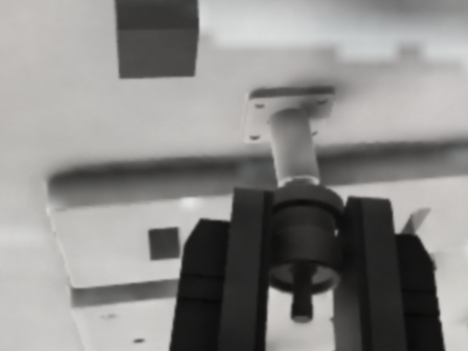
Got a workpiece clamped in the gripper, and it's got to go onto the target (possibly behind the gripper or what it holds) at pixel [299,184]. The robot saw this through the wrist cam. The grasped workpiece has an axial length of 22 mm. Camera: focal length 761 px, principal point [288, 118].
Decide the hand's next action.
Tilt the workpiece's rear end 9.5° right and 7.5° away from the camera, pivoting on its leading end. Shift the workpiece 6.9 mm away from the camera. Then slide it straight on.
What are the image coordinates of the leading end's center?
[303, 203]
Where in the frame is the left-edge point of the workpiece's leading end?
[263, 205]
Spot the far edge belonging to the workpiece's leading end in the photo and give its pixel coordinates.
[306, 224]
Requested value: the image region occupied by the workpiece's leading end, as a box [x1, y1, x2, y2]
[263, 181, 344, 224]
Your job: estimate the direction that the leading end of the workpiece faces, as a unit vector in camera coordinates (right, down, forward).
[0.03, -0.79, 0.61]
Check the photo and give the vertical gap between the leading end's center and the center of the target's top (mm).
7.2 mm
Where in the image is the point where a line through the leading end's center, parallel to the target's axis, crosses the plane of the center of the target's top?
[297, 169]
